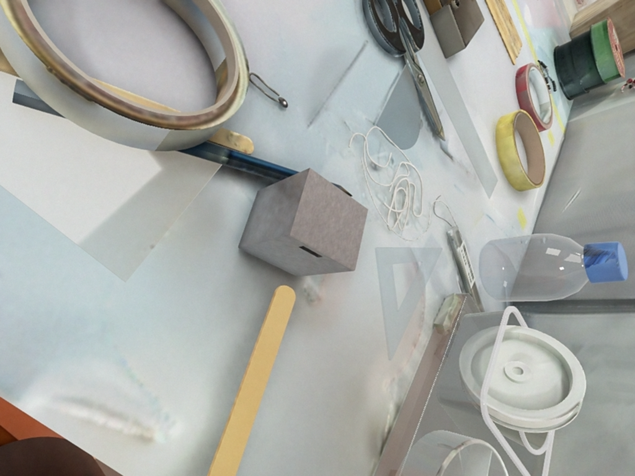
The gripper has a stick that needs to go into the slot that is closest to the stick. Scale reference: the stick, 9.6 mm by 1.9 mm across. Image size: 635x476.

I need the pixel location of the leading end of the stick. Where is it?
(288, 287)

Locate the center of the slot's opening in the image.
(310, 251)

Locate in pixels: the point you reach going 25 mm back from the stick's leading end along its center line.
(267, 346)

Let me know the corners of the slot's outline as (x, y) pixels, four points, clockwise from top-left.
(298, 246), (303, 245), (323, 256), (317, 257)

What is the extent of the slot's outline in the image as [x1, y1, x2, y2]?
[298, 245, 323, 257]

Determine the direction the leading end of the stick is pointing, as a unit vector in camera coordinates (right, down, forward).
[0.29, -0.87, 0.40]

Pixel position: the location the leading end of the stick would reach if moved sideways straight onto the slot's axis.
(301, 286)

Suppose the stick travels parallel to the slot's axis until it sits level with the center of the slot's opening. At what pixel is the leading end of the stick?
(297, 253)

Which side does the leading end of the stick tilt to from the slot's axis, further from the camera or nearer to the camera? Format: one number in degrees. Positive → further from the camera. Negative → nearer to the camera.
+1.5

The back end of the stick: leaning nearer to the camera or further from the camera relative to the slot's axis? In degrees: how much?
1.5° nearer

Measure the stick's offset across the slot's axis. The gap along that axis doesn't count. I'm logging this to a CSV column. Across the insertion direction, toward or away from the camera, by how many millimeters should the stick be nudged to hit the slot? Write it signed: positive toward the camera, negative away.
7

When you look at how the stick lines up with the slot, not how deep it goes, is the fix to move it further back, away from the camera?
No

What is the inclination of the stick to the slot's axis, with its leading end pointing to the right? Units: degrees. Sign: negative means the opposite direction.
+3.5

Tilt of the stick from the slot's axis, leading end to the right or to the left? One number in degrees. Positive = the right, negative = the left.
+3.5

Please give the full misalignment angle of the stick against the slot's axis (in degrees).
3.8
